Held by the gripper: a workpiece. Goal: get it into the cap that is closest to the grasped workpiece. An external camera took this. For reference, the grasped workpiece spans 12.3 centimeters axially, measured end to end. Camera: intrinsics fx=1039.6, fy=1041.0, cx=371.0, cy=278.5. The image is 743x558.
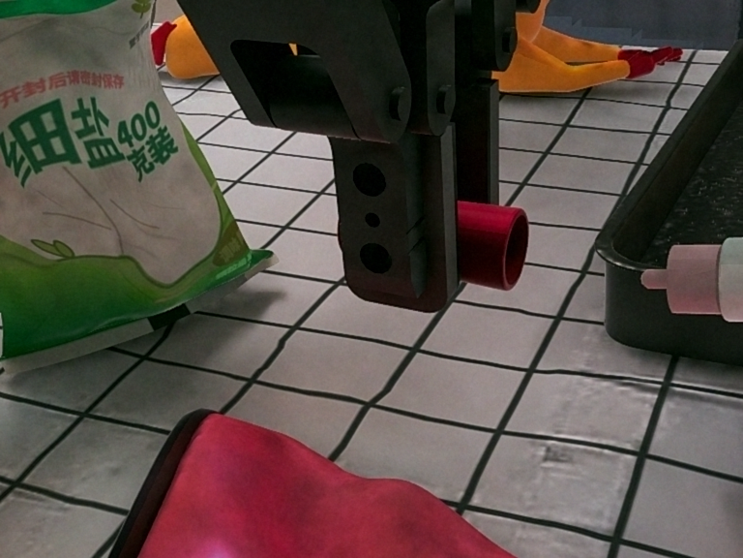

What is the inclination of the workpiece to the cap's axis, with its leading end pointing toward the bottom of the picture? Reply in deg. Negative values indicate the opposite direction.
+9
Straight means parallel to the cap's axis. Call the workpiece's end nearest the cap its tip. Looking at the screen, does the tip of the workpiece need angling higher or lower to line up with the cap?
Higher
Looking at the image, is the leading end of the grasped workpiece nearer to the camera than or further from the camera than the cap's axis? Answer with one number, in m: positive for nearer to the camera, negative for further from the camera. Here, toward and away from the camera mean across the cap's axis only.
-0.0025
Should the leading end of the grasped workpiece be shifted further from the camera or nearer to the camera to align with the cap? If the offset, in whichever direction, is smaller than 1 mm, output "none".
Nearer
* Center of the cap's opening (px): (516, 250)
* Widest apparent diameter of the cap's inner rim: 71 px
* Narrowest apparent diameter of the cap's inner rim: 20 px
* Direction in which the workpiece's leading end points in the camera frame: [-0.88, -0.01, 0.48]
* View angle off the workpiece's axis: 76 degrees
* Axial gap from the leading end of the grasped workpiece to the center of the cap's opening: 0.0241 m
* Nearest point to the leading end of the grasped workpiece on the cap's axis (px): (640, 270)
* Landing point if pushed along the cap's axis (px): (518, 257)
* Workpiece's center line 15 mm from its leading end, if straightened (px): (724, 292)
